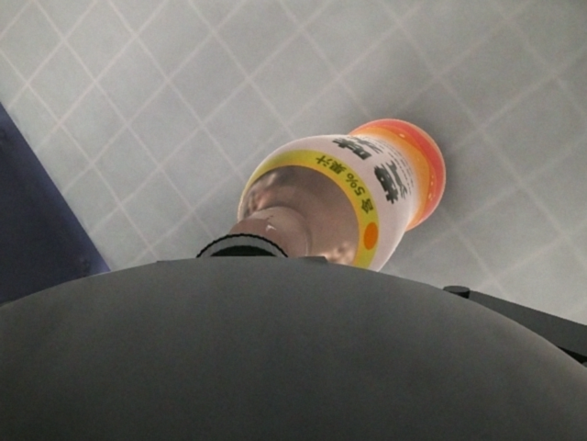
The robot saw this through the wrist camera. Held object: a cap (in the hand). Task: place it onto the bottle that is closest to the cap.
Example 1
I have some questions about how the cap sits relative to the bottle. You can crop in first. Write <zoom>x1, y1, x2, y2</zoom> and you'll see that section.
<zoom>130, 110, 430, 410</zoom>
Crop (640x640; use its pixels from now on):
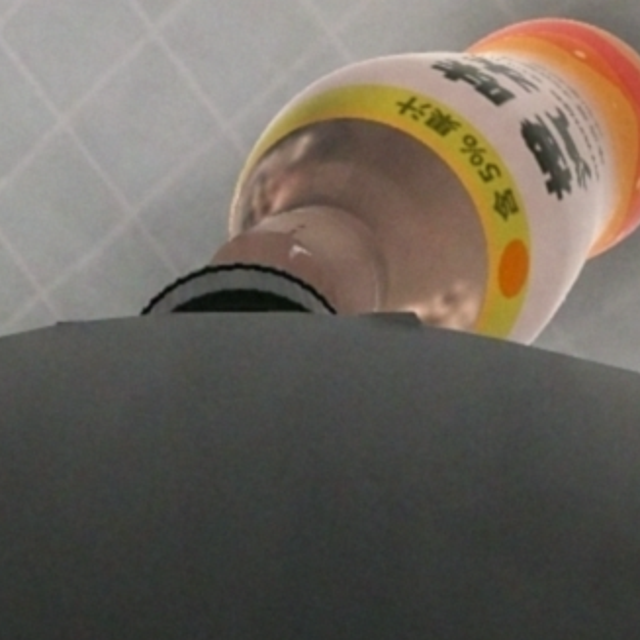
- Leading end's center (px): (239, 377)
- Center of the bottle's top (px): (270, 306)
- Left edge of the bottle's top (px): (201, 297)
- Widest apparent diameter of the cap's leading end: 239 px
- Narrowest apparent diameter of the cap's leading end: 231 px
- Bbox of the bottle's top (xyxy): [201, 230, 343, 380]
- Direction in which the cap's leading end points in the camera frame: [-0.08, -0.14, 0.99]
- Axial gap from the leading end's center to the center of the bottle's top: 4.1 cm
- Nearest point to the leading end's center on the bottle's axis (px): (136, 387)

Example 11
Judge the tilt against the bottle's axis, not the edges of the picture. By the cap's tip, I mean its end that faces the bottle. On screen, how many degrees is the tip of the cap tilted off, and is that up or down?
5°, down

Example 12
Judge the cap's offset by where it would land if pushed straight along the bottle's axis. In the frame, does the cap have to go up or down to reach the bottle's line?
It has to go down in the frame.

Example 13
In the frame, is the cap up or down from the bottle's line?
It's up from the line in the frame.

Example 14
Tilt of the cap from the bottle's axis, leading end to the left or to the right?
Left
